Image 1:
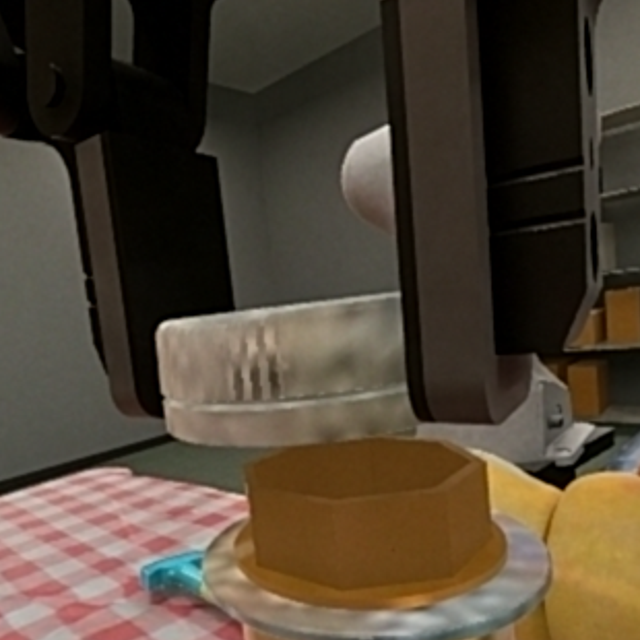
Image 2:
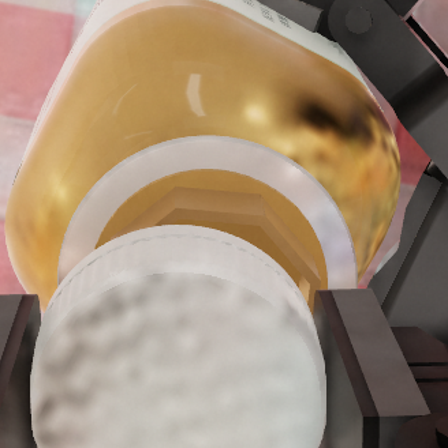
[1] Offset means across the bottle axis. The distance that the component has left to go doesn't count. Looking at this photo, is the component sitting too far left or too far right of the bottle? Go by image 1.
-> It's sitting too far left.
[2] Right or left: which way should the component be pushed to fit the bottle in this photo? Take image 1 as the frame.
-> It should be pushed to the right.
